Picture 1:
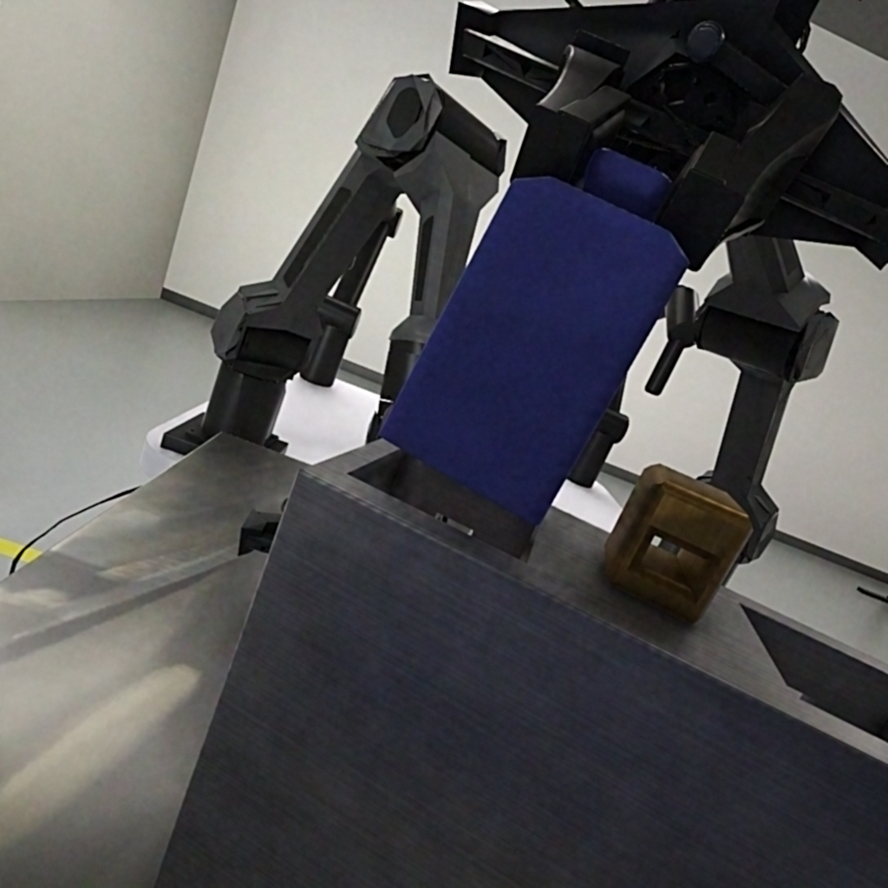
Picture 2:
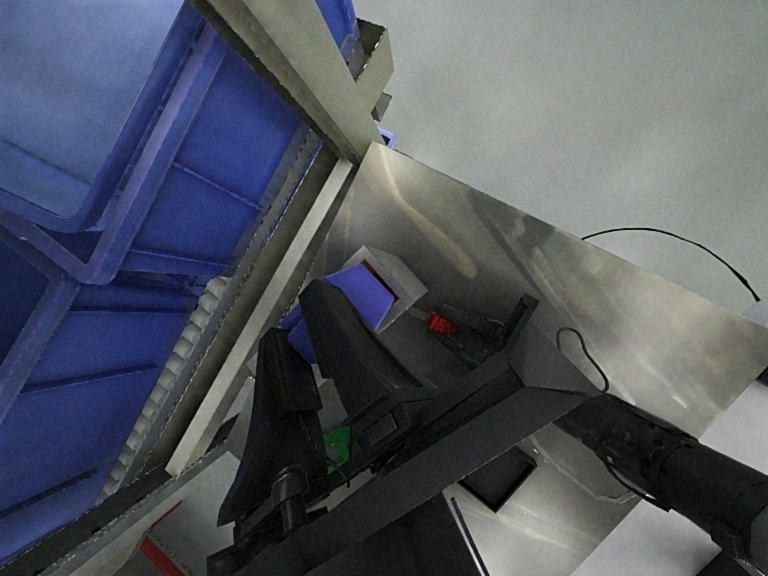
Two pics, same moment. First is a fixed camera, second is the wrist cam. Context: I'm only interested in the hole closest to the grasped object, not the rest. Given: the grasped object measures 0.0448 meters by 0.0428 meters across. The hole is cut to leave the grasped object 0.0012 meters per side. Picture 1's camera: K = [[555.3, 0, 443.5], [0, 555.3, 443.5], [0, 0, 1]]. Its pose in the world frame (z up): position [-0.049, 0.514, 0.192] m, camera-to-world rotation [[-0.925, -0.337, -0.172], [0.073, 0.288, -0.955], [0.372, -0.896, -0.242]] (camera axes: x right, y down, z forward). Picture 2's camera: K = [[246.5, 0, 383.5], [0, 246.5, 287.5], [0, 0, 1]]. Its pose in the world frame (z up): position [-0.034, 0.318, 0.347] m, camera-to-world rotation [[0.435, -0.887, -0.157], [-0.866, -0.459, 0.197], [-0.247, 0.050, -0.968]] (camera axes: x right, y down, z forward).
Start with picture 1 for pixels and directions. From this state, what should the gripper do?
Swing the grasped object's rear end 5° to the left and 8° toward the viewer, pivoting on its leading end. Then guide it straight in.
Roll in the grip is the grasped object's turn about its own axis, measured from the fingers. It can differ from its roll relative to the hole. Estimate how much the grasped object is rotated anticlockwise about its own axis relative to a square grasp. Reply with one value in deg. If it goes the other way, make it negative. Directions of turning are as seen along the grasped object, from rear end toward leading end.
-1
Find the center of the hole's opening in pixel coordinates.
(457, 494)
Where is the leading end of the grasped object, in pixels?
(467, 473)
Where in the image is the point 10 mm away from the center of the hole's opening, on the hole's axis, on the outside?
(471, 461)
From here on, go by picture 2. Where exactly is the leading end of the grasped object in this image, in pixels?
(359, 298)
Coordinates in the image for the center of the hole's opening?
(362, 296)
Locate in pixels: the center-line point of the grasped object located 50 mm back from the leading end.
(337, 317)
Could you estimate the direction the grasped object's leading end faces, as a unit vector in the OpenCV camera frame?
[0.20, -0.21, 0.96]
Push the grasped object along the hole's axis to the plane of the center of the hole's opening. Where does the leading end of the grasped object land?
(362, 297)
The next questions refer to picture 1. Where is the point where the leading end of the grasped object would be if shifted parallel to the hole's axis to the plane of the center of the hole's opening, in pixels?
(458, 494)
